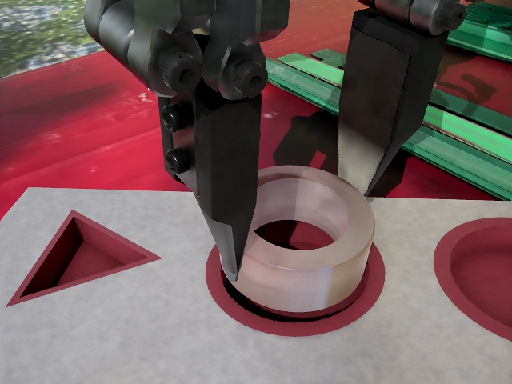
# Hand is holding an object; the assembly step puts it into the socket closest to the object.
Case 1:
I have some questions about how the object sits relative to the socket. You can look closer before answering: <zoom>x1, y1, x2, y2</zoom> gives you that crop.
<zoom>140, 74, 450, 384</zoom>
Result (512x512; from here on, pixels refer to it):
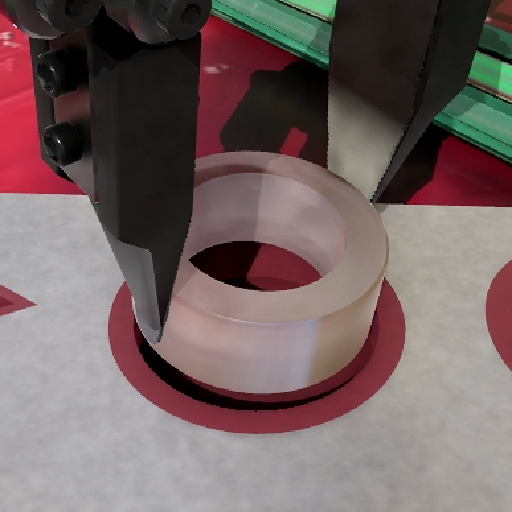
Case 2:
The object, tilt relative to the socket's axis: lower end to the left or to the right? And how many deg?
5.4° left
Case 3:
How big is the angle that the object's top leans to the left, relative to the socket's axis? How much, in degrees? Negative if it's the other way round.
-5.4
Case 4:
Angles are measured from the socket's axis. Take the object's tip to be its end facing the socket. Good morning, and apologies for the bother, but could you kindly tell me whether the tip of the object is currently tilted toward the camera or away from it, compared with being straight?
Away
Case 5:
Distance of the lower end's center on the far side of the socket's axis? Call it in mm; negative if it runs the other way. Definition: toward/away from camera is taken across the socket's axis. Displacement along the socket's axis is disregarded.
+0.1
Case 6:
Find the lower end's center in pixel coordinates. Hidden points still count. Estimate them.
[251, 296]
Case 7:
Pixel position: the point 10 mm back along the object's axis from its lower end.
[256, 256]
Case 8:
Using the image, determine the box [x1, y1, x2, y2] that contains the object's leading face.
[132, 217, 370, 395]
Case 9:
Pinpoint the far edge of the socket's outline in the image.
[253, 239]
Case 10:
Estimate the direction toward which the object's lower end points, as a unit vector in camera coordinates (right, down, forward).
[-0.04, 0.76, 0.65]
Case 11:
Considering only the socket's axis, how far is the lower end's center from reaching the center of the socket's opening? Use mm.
4.3 mm
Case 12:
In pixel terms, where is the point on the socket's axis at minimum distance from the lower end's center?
[254, 297]
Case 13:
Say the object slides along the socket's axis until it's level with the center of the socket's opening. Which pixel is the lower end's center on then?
[251, 314]
